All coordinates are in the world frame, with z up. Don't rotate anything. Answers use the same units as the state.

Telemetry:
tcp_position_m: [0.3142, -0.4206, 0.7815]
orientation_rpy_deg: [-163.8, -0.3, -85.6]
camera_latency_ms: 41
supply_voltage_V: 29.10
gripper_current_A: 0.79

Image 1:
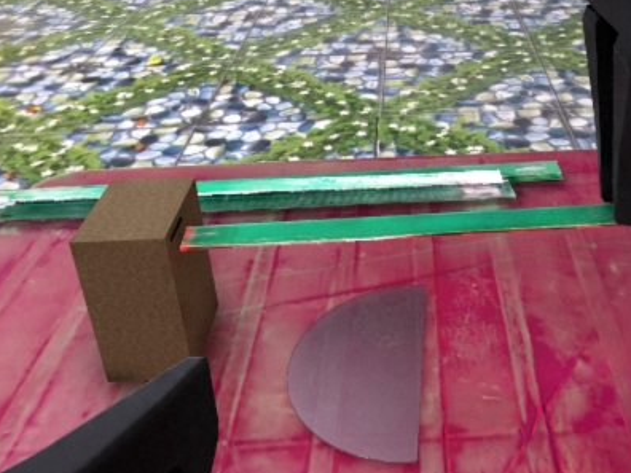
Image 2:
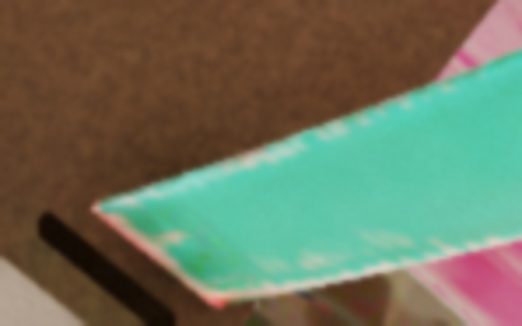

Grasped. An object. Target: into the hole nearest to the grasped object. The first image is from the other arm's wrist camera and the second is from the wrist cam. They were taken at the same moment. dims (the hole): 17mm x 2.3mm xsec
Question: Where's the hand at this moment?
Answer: [0.3142, -0.4206, 0.7815]

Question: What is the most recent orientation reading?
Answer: [-163.8, -0.3, -85.6]
